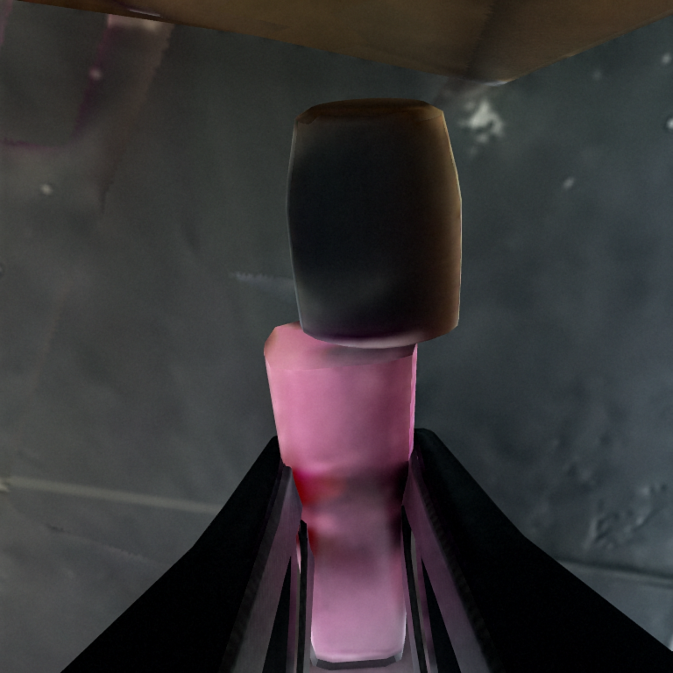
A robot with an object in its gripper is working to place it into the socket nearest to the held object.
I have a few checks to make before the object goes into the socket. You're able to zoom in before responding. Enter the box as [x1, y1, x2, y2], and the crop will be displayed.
[210, 333, 550, 673]
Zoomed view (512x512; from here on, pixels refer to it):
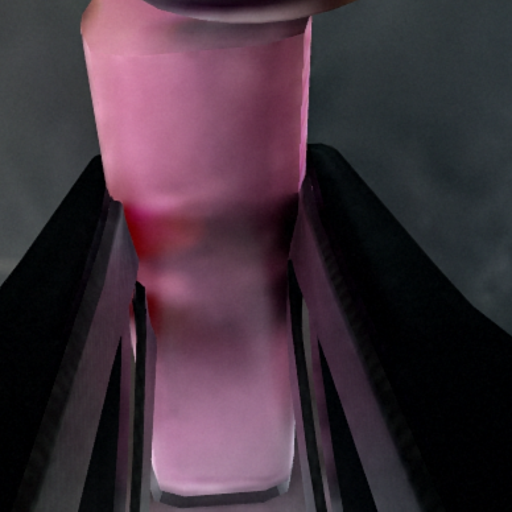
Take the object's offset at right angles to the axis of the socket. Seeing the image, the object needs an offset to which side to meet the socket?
The left
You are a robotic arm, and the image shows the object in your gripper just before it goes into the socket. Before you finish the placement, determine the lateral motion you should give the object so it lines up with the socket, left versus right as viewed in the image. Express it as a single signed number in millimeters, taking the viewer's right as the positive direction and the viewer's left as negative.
-0.6 mm
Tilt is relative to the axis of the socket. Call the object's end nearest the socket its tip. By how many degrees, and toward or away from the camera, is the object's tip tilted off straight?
5.1 degrees, toward the camera.
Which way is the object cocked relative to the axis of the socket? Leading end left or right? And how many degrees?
1.0° right
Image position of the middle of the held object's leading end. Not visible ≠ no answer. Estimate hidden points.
[222, 456]
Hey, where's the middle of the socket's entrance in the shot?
[218, 458]
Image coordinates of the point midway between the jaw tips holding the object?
[207, 198]
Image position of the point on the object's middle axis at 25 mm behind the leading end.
[216, 367]
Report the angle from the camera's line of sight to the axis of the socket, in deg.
19.1
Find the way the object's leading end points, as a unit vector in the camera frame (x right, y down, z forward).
[0.05, 0.77, 0.63]
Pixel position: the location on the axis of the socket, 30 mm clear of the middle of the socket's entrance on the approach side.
[215, 371]
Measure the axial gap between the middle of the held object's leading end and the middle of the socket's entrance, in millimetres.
1.1
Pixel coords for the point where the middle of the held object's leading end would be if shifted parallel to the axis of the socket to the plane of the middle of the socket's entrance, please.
[222, 458]
